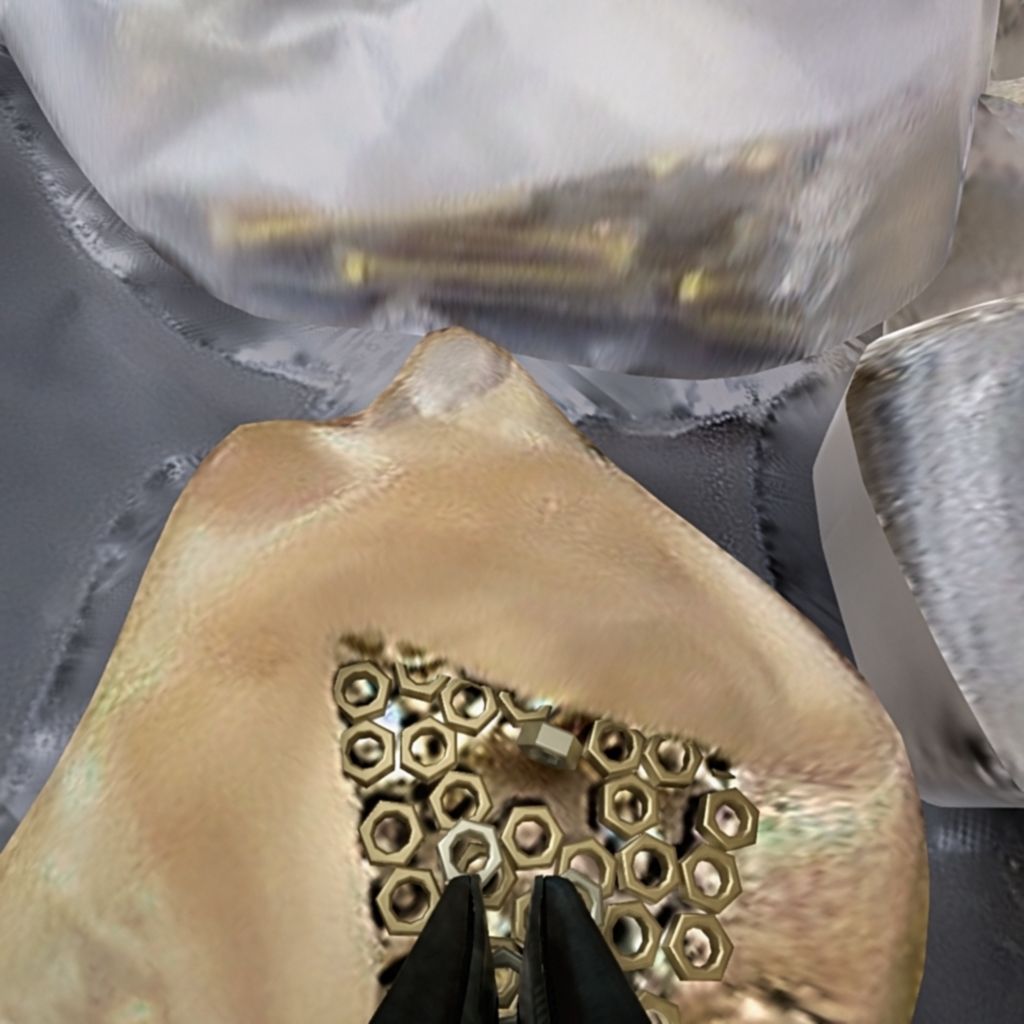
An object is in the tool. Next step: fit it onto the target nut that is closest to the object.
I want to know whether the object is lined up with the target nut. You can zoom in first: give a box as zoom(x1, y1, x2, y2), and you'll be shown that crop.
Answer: zoom(410, 874, 560, 1024)
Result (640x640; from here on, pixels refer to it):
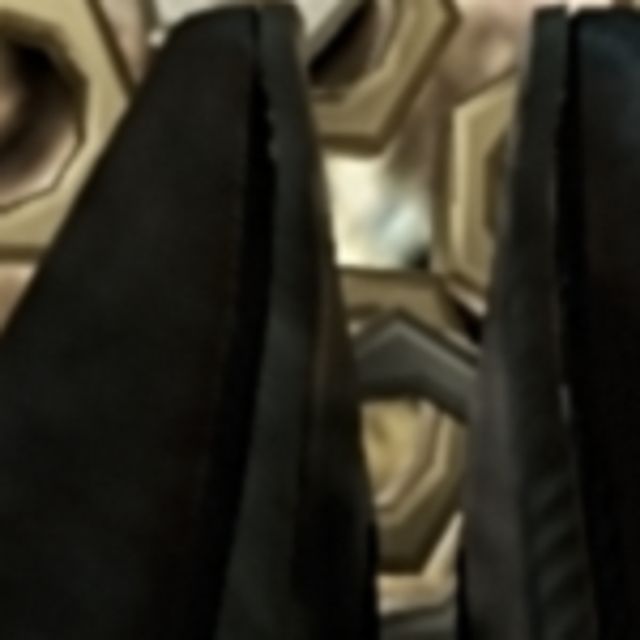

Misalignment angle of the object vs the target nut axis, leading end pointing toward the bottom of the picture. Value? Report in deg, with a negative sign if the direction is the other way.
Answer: -3.6

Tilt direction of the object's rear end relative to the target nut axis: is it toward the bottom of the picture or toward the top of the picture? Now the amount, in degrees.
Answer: Down, 3.6 degrees

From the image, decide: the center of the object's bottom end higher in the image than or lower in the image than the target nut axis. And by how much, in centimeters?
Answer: Lower, 0.2 cm

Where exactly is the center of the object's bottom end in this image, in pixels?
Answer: (400, 491)

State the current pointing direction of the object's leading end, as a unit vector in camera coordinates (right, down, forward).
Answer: [0.00, 0.43, 0.91]

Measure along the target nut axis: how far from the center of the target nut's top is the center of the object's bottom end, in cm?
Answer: Unclear when looking along the axis: roughly 0 to 1.2 cm. A side view would help.

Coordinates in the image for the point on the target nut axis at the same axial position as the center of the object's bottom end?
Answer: (404, 416)

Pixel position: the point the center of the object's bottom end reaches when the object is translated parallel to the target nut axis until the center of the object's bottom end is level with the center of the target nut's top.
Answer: (352, 485)
